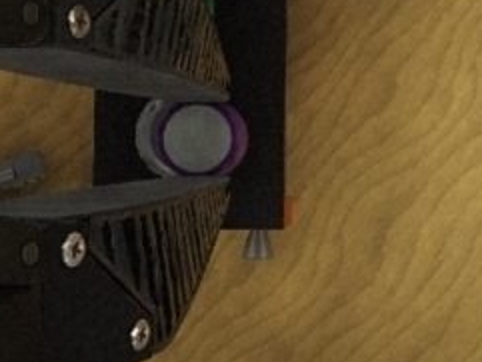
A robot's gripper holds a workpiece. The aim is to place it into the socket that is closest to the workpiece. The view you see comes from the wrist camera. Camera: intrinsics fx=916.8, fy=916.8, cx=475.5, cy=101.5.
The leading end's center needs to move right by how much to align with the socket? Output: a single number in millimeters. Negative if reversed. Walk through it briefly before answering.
Leading end at (208, 138), socket at (182, 134)
Gap along the axis ≈ 15.8 mm
Pushed straight in, it lands at (224, 139)
Its miss has a component of 41.5 px right
Scale that way ≈ 4.1 px/mm
Offset = 41.5 / 4.1 = 10.1 mm
=> -10.1
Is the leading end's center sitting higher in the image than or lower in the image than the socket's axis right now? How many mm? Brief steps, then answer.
Leading end at (208, 138), socket at (182, 134)
Gap along the axis ≈ 15.8 mm
Pushed straight in, it lands at (224, 139)
Its miss has a component of 4.5 px down in the image
Scale that way ≈ 4.05 px/mm
Offset = 4.5 / 4.05 = 1.1 mm
=> 1.1 mm lower
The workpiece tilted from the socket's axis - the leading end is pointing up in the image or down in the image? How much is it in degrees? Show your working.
Leading end at (208, 138)
10 mm back along its center line: (197, 138)
If it were straight, that would be at (197, 138)
The difference has a component of 0.4 px up in the image
At about 4.57 px/mm, that's 0.4 / 4.57 = 0.1 mm
Its rear end leans asin(0.1 / 10) = 1° that way, so its leading end points down in the image
=> 1° down
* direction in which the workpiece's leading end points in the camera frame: [-0.04, 0.05, 1.00]
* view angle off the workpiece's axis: 14°
